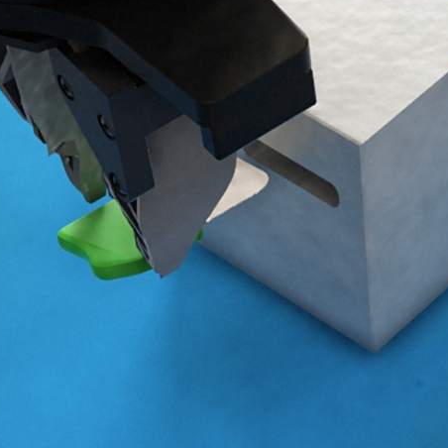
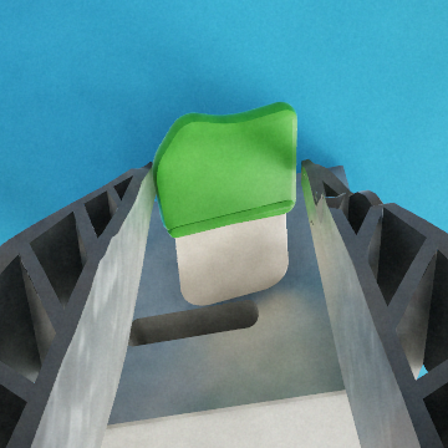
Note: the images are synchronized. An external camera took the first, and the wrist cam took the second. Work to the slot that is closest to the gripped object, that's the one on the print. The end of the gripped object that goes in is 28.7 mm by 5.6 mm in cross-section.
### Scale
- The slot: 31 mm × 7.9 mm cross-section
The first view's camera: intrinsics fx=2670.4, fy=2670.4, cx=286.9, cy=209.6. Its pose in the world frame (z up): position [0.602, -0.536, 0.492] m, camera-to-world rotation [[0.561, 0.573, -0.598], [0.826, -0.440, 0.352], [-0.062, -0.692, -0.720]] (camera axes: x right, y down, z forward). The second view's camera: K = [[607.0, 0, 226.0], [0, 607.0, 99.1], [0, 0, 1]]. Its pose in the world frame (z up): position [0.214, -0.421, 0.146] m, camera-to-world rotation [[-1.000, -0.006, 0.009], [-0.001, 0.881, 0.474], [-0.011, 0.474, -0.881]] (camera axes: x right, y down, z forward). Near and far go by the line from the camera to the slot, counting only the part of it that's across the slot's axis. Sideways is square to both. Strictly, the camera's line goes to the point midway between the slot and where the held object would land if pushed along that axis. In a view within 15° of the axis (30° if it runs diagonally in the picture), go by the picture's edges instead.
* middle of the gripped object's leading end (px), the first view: [248, 163]
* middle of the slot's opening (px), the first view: [289, 169]
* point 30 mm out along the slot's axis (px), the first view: [201, 242]
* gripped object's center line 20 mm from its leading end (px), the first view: [180, 204]
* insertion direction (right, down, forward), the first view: [0.67, -0.56, 0.48]
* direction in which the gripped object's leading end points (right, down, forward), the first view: [0.79, -0.48, 0.39]
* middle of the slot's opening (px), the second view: [191, 322]
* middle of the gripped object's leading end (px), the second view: [237, 296]
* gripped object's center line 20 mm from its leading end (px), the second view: [231, 227]
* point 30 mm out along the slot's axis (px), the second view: [152, 221]
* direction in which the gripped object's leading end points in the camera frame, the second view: [0.07, 0.88, 0.47]
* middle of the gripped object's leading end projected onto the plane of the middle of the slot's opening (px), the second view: [239, 303]
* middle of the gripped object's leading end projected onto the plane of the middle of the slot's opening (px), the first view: [255, 158]

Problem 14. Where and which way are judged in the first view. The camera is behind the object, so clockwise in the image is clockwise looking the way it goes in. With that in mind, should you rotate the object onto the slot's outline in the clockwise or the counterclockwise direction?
Rotate it in the clockwise direction.

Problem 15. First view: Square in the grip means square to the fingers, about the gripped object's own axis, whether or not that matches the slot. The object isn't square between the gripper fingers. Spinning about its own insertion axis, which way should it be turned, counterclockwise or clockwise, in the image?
clockwise

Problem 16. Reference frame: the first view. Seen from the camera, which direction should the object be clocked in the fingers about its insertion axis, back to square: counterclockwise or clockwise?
clockwise

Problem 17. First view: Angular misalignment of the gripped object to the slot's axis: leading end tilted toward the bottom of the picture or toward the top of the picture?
down

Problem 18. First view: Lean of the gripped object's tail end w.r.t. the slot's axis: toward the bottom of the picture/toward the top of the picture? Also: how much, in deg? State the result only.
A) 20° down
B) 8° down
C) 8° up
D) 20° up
C

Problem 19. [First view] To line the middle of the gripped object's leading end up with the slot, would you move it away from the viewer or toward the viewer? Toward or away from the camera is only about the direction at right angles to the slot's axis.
toward

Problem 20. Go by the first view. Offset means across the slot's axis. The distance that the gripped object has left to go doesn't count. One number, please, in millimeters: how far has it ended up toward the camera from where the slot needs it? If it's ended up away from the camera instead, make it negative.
-9.2 mm

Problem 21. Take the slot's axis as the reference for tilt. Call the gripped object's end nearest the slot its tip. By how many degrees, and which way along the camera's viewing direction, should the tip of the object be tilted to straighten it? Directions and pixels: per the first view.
6° away from the camera

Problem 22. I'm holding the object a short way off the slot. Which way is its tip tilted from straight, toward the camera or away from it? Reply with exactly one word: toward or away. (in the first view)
toward

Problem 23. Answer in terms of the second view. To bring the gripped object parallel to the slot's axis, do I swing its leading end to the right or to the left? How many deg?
right, 9°

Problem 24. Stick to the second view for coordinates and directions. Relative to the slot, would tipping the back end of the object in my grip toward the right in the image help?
No
